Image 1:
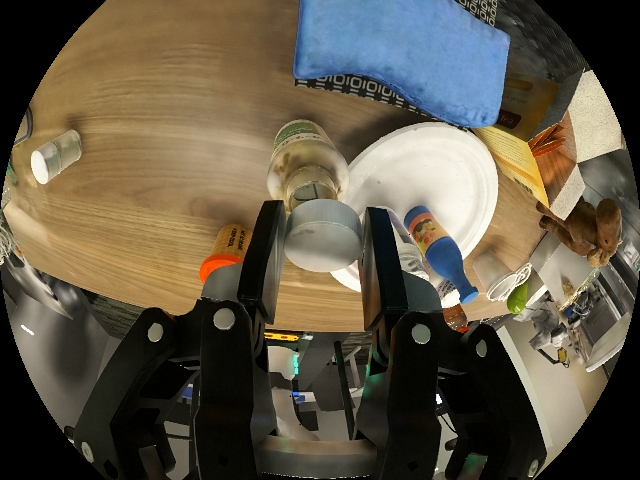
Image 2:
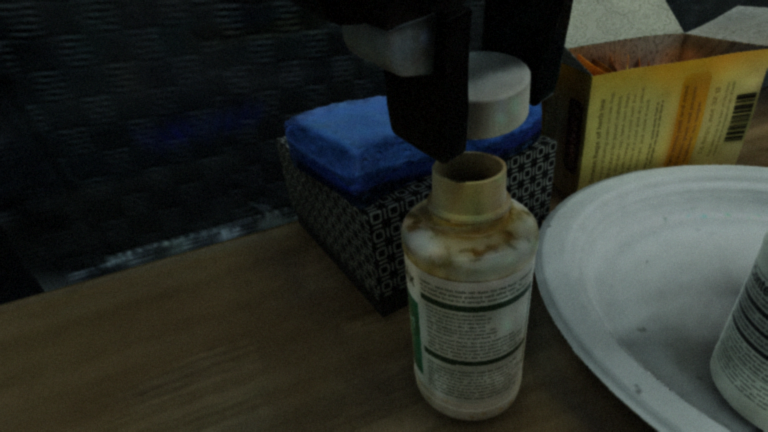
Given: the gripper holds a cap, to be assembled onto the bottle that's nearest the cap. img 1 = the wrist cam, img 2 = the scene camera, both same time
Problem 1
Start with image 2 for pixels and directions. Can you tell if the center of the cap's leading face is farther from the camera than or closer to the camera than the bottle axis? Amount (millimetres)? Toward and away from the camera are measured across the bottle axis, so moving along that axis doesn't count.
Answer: Farther, 1.1 mm

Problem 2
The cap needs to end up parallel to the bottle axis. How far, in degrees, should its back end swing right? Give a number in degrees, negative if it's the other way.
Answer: 0

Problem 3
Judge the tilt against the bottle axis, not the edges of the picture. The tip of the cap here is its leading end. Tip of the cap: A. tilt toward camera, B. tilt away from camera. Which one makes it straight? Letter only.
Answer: A
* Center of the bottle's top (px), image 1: (313,203)
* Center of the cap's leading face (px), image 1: (323,227)
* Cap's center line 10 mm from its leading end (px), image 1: (322,248)
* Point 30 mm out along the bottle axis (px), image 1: (323,252)
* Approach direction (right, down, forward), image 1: [-0.13, -0.64, 0.75]
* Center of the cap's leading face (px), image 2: (476,111)
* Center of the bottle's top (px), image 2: (468,165)
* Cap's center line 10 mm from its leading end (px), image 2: (476,77)
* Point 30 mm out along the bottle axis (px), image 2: (469,59)
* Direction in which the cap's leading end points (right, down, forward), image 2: [0.13, 0.71, 0.70]
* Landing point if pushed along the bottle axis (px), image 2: (475,164)
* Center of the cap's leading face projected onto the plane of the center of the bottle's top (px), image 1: (318,205)

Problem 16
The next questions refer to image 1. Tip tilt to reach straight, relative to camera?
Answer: 6° away from the camera.

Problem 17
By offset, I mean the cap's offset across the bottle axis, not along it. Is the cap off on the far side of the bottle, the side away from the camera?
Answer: Yes

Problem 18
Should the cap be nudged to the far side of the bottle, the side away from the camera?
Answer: No

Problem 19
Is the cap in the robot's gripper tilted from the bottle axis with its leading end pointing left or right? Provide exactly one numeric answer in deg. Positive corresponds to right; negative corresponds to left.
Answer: 11

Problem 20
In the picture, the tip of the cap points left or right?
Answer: right
